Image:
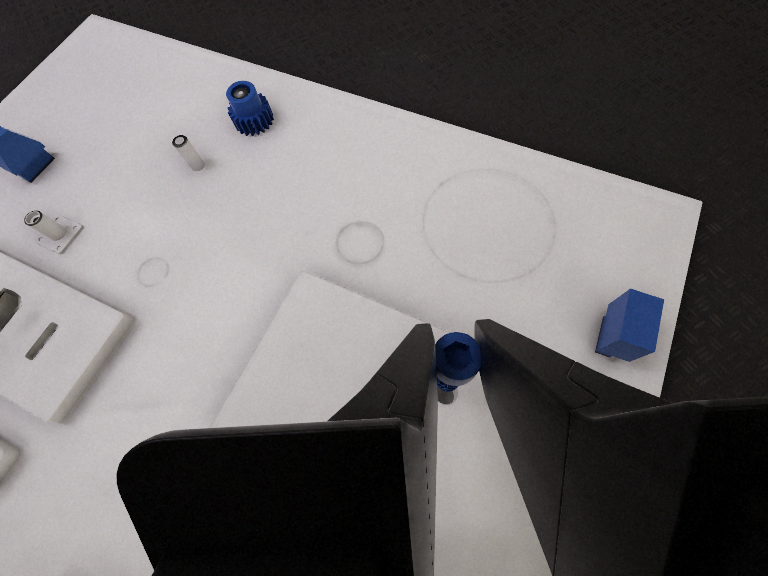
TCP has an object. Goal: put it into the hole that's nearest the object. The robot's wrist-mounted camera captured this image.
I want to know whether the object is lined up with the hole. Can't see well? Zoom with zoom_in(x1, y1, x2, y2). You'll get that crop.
zoom_in(390, 330, 490, 430)
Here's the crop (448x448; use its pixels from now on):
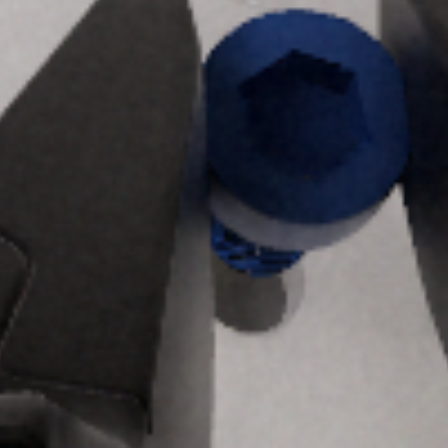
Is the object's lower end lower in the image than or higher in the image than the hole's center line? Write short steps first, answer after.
Lower end at (257, 217), hole at (249, 277)
Gap along the axis ≈ 24.8 mm
Pushed straight in, it lands at (230, 265)
Its miss has a component of 12.3 px up in the image
Scale that way ≈ 12.19 px/mm
Offset = 12.3 / 12.19 = 1.0 mm
=> higher
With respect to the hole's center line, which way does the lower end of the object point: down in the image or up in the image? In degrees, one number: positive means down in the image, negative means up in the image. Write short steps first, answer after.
Lower end at (257, 217)
20 mm back along its center line: (288, 147)
If it were straight, that would be at (286, 165)
The difference has a component of 18.1 px up in the image
At about 16.38 px/mm, that's 18.1 / 16.38 = 1.1 mm
Its top leans asin(1.1 / 20) = 3° that way, so its lower end points down in the image
=> 3
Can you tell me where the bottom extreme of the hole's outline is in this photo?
(253, 333)
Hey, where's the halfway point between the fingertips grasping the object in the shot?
(268, 44)
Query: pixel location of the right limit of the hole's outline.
(304, 277)
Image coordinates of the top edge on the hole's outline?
(246, 223)
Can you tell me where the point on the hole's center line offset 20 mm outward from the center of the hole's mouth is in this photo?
(273, 242)
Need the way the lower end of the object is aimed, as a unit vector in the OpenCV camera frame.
[0.05, 0.42, 0.91]
